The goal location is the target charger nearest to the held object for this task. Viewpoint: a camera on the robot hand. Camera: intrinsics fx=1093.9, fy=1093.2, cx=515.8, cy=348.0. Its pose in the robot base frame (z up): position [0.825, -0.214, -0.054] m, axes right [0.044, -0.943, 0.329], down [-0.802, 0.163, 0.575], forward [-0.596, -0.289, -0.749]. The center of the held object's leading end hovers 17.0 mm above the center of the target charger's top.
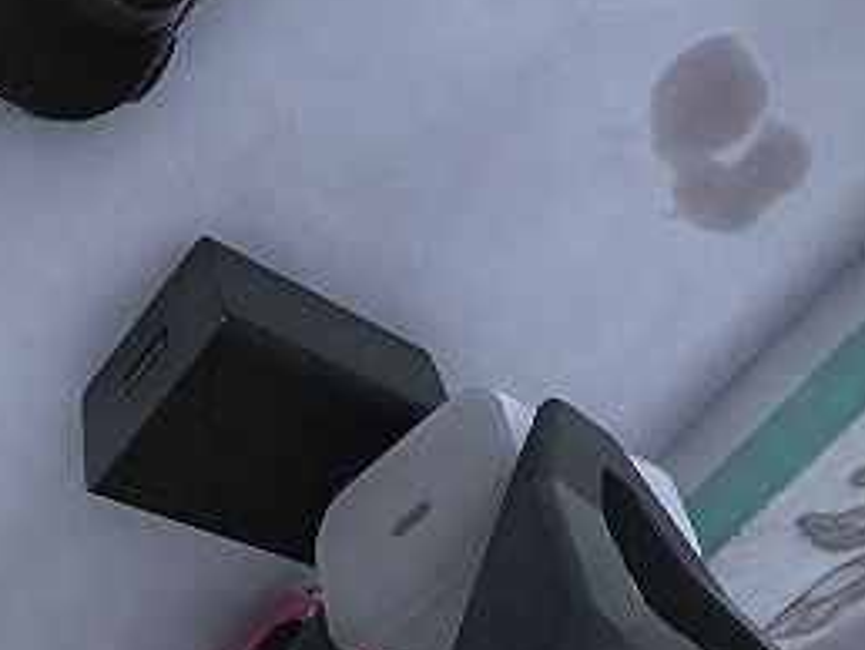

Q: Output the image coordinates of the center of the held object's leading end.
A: (487,480)
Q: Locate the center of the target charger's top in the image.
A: (286,464)
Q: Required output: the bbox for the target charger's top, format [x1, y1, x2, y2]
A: [85, 321, 465, 579]
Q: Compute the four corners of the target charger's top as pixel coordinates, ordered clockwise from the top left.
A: (224,321), (465,438), (335,579), (85,494)
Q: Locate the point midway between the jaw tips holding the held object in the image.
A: (476,499)
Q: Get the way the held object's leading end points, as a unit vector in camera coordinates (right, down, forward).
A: [-0.26, -0.72, 0.64]
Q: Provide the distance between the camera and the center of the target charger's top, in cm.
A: 19.4 cm
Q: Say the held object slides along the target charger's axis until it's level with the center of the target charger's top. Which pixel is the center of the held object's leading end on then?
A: (458,417)
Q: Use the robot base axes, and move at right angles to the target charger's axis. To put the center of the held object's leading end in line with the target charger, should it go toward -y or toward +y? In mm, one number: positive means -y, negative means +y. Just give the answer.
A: -31
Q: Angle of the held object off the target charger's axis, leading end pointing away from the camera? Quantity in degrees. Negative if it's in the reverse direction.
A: -9.5
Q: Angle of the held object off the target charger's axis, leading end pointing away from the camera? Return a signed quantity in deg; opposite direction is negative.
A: -9.5
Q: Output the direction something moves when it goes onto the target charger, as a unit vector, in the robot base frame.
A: [0.00, 0.00, -1.00]
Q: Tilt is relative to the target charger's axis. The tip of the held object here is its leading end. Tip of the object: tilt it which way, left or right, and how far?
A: 5.9° to the left
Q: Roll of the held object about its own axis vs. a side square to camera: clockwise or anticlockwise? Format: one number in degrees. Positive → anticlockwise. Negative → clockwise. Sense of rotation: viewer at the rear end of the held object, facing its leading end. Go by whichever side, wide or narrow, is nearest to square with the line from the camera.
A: 35.4
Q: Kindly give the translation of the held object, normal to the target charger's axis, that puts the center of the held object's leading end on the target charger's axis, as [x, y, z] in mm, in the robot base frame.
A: [-3.3, 31.0, 0.0]
